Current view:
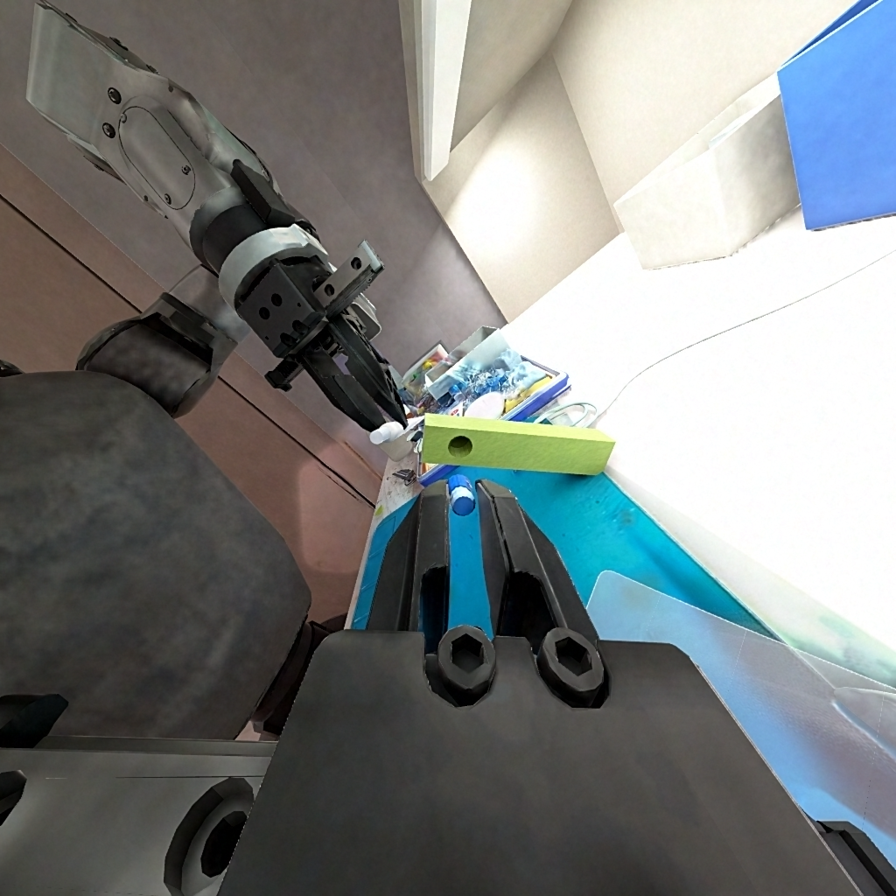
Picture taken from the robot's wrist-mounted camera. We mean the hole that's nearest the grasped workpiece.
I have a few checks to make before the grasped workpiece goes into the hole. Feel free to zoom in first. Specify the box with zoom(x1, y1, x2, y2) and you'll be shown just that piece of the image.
zoom(380, 390, 530, 540)
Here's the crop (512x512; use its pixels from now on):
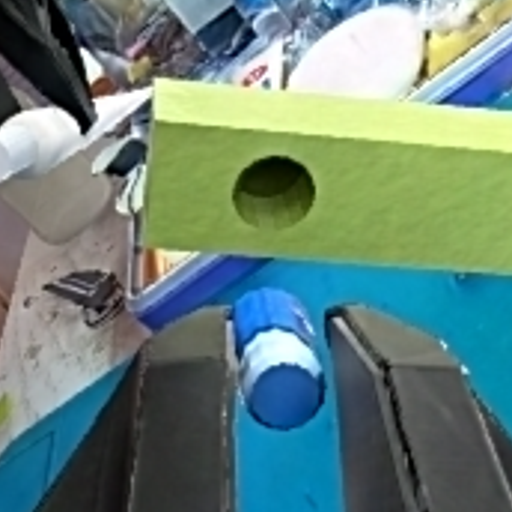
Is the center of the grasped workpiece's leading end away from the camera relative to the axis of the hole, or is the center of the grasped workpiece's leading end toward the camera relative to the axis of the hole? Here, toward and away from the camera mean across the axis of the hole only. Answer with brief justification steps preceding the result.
Leading end at (266, 328), hole at (274, 194)
Gap along the axis ≈ 27.7 mm
Pushed straight in, it lands at (246, 223)
Its miss has a component of 22.6 px away from the camera
Scale that way ≈ 5.91 px/mm
Offset = 22.6 / 5.91 = 3.8 mm
=> Away
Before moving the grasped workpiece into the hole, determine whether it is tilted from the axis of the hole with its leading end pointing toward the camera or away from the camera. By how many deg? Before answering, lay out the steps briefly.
Leading end at (266, 328)
10 mm back along its center line: (275, 360)
If it were straight, that would be at (275, 377)
The difference has a component of 15.8 px toward the camera
At about 7.06 px/mm, that's 15.8 / 7.06 = 2.2 mm
Its back end leans asin(2.2 / 10) = 13° that way, so its leading end points away from the camera
=> Away, 13 degrees
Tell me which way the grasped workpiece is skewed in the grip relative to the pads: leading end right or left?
Left
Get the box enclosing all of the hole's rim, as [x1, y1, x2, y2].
[232, 155, 315, 231]
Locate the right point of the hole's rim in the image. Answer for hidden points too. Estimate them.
(315, 184)
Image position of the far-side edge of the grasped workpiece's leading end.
(276, 367)
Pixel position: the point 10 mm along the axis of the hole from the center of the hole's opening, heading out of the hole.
(282, 225)
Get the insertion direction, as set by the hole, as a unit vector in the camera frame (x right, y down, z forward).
[-0.08, -0.44, 0.89]
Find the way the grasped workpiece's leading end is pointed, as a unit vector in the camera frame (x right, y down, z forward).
[-0.07, -0.23, 0.97]
